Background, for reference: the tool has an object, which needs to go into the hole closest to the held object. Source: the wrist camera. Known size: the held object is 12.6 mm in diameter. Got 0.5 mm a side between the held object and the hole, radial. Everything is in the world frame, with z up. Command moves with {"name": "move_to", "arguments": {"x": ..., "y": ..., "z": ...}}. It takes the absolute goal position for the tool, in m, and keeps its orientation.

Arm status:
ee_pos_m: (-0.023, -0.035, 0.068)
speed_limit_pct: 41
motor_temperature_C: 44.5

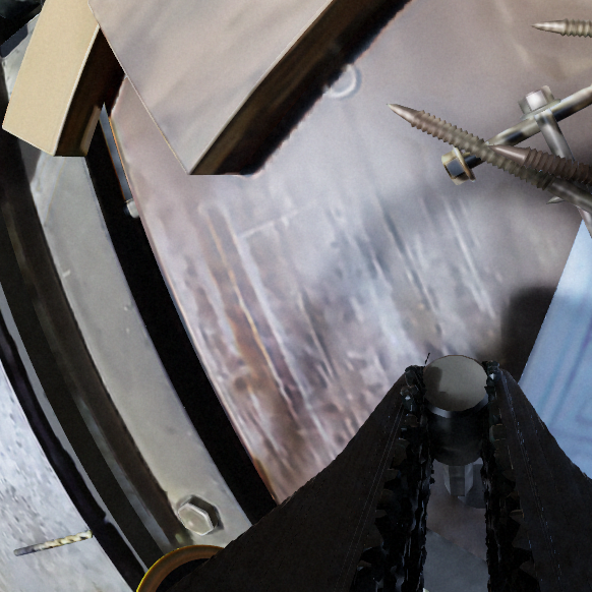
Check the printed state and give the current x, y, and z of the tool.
(-0.023, -0.035, 0.068)
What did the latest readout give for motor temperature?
44.5 C
